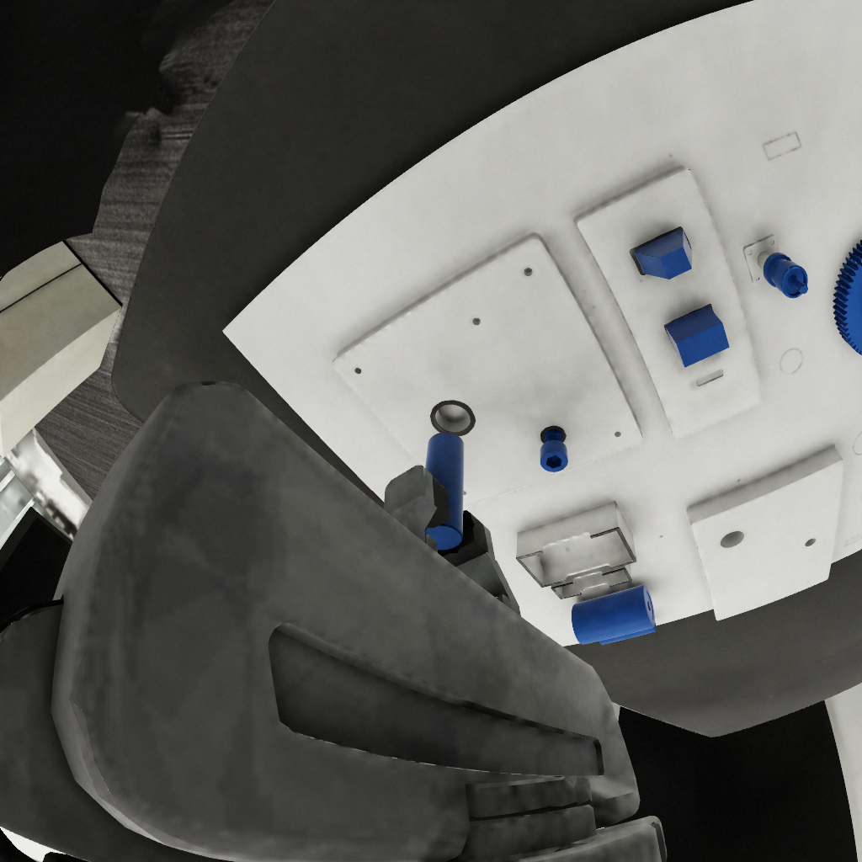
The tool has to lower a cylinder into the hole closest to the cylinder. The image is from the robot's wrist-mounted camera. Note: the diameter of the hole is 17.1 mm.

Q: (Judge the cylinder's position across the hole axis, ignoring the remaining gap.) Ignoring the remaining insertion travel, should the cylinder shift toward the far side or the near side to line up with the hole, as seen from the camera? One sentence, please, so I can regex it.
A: It should shift toward the far side.
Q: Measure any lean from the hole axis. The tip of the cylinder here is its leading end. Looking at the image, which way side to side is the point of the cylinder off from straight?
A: Left
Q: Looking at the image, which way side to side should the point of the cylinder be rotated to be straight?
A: Right
